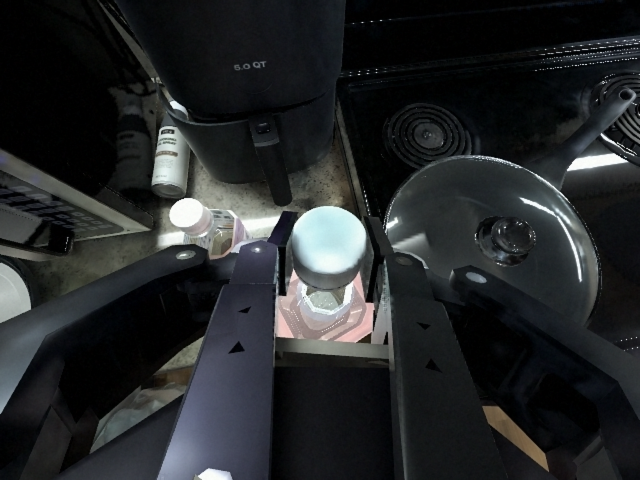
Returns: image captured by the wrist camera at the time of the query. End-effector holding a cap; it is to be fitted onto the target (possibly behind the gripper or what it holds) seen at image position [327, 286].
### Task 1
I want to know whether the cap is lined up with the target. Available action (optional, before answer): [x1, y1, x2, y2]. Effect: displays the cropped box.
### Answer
[240, 180, 390, 330]
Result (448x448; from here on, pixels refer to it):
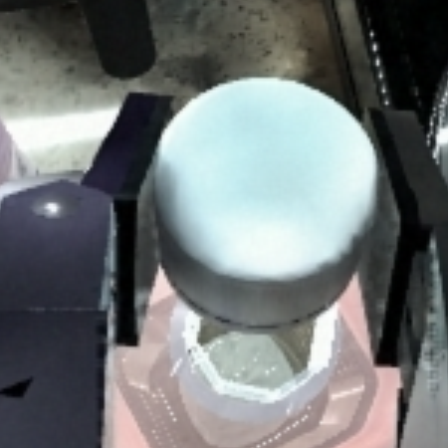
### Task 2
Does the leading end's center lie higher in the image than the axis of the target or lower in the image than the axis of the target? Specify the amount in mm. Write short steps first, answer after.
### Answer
Leading end at [259, 236], target at [262, 318]
Gap along the axis ≈ 11.9 mm
Pushed straight on, it lands at [256, 252]
Its miss has a component of 66.1 px toward the top of the picture
Scale that way ≈ 5.84 px/mm
Offset = 66.1 / 5.84 = 11.3 mm
Final answer: 11.3 mm higher
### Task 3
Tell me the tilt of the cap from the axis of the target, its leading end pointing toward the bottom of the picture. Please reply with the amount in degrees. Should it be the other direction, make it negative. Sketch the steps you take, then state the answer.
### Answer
Leading end at [259, 236]
20 mm back along its center line: [266, 183]
If it were straight, that would be at [265, 202]
The difference has a component of 18.6 px toward the top of the picture
At about 7.23 px/mm, that's 18.6 / 7.23 = 2.6 mm
Its top leans asin(2.6 / 20) = 7° that way, so its leading end points toward the bottom of the picture
Final answer: 7
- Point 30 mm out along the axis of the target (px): [272, 289]
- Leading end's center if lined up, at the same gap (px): [265, 308]
